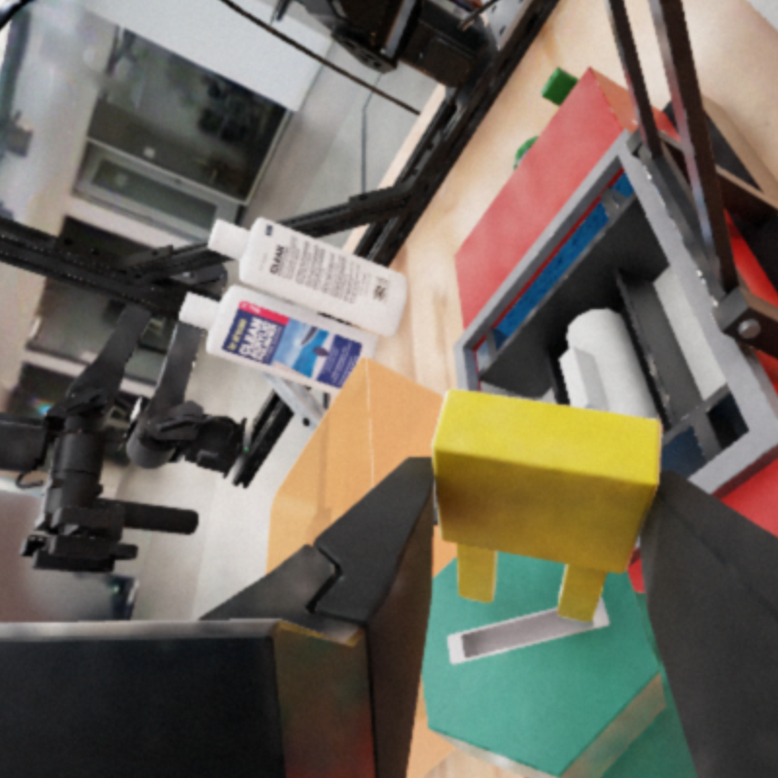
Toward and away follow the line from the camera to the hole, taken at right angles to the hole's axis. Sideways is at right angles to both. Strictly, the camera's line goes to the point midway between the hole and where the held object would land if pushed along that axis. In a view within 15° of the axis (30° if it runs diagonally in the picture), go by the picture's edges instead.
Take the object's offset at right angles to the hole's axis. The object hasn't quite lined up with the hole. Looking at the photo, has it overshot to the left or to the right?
It has overshot to the right.
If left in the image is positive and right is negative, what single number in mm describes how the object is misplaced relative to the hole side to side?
-2.1 mm
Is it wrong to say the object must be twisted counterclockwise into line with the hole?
No
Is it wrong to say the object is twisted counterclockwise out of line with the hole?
Yes
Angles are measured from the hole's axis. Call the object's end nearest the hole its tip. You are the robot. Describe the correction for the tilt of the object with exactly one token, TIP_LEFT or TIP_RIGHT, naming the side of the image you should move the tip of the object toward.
TIP_RIGHT
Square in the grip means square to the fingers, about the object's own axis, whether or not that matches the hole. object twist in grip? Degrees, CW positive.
+10°
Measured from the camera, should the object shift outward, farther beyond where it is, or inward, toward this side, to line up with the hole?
Inward
